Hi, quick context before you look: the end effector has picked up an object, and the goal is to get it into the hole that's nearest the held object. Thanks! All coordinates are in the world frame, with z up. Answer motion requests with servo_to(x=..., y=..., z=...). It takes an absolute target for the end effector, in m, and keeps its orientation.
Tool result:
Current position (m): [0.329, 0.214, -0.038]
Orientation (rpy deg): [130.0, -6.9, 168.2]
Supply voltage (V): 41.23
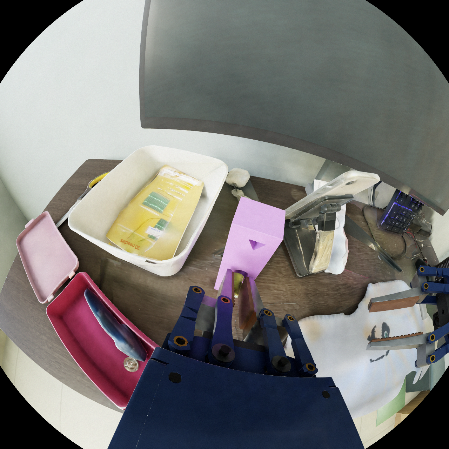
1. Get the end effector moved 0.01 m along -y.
servo_to(x=0.329, y=0.204, z=-0.038)
